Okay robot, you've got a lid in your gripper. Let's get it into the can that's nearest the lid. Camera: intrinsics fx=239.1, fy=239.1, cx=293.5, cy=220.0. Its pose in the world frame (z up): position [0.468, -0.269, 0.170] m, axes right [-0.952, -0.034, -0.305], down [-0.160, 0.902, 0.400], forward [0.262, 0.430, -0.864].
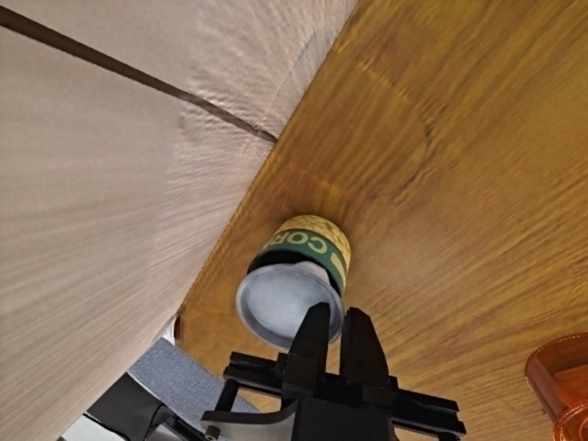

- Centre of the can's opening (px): [291, 291]
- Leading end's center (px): [290, 303]
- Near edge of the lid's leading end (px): [307, 267]
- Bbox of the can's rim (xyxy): [248, 250, 339, 328]
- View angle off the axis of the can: 45°
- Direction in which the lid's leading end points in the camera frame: [0.20, -0.39, 0.90]
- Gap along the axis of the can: 6 mm
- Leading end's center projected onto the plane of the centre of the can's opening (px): [294, 296]
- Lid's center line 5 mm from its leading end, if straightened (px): [288, 308]
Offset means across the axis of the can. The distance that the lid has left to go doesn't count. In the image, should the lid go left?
Yes
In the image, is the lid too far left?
No
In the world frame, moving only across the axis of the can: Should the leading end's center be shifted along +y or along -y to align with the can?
-y
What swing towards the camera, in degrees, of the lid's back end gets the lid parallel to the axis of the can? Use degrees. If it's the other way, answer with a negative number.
-3
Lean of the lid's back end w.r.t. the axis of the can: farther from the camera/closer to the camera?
Closer
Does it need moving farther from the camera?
No.
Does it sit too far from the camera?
Yes.
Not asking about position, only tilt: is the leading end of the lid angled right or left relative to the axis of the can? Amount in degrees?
5° left
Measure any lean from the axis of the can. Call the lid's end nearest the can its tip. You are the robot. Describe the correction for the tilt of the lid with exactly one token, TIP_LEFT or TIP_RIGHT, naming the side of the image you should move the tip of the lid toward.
TIP_RIGHT
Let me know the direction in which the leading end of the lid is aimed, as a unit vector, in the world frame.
[0.10, 0.02, -0.99]
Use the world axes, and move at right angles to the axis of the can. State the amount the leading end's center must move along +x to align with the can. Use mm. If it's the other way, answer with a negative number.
2
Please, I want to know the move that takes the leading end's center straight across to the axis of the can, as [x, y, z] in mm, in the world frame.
[1.9, -3.0, 0.0]
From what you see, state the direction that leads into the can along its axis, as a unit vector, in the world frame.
[0.00, 0.00, -1.00]
